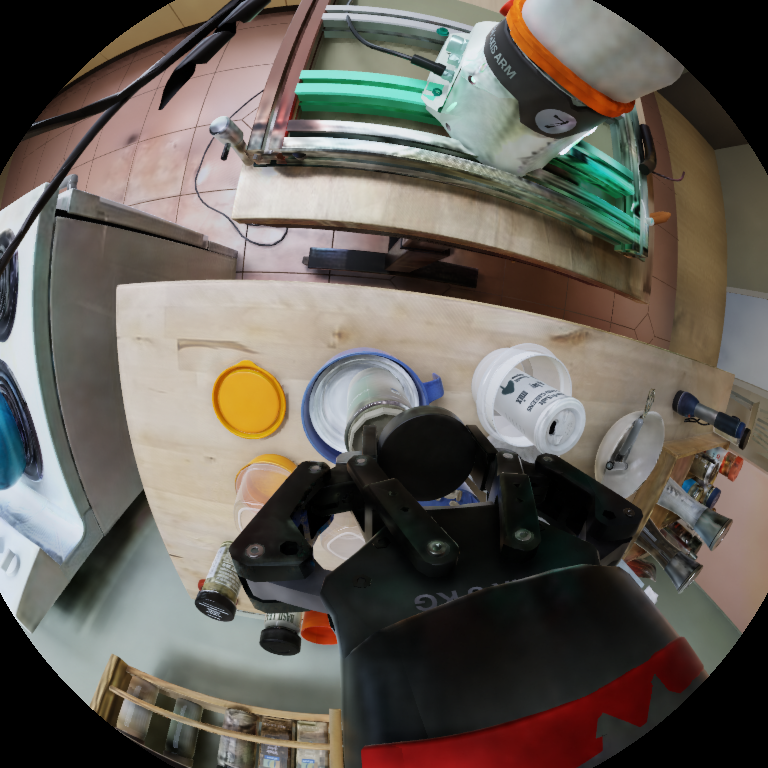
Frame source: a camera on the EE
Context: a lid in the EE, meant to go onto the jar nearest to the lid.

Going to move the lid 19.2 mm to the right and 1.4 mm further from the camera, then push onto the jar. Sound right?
Not yet. That move goes the wrong way. Swing the lid's rear end 4 degrees further from the camera, pivoting on its leading end. Move the lid 19.2 mm to the left and 1.4 mm further from the camera. Then guide it straight on.

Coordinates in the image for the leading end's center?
[424, 450]

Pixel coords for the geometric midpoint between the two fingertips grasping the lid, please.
[419, 439]

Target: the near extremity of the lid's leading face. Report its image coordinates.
[410, 407]

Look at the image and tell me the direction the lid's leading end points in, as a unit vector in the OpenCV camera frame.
[-0.06, -0.23, 0.97]

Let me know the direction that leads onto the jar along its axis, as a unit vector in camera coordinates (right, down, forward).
[-0.10, -0.28, 0.95]

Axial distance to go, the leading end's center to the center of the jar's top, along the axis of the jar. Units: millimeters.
20.1 mm

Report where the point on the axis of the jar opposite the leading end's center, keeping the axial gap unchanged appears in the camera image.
[390, 463]

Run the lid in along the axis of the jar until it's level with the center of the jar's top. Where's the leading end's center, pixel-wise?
[416, 433]
